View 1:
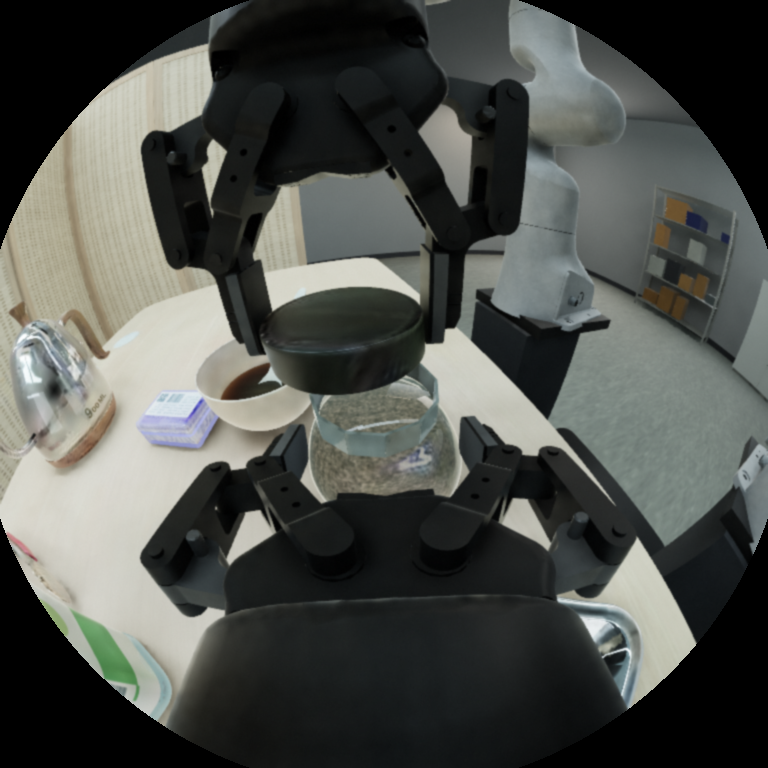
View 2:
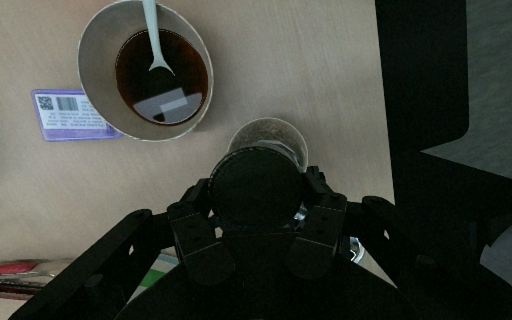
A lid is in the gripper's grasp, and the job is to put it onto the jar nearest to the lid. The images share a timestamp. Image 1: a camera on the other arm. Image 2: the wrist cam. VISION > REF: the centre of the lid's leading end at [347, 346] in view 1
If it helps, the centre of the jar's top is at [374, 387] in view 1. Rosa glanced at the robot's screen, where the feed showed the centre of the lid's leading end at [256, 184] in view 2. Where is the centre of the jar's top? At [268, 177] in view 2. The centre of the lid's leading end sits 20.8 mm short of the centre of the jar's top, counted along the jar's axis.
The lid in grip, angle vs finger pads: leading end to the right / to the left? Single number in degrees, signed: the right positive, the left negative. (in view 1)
0

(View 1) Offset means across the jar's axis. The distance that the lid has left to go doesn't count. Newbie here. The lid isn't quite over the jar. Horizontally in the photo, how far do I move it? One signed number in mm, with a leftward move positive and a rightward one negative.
-10 mm

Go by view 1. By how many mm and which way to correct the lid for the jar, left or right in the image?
10 mm right

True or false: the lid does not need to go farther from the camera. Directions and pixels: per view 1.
True

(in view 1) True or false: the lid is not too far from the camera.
False

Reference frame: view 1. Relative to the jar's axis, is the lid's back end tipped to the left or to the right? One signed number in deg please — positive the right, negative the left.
0

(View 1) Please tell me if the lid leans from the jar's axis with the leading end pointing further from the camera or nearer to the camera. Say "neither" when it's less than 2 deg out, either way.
neither

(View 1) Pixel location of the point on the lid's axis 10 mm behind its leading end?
[344, 325]

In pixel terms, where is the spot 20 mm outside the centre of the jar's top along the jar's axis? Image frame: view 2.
[270, 186]

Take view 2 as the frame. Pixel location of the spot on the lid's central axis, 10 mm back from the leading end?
[257, 189]

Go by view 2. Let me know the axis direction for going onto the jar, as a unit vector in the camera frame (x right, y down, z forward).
[-0.03, -0.28, 0.96]

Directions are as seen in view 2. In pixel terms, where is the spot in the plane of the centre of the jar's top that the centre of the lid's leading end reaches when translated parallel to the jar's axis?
[256, 175]

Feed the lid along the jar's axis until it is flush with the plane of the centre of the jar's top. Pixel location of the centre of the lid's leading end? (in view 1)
[351, 384]
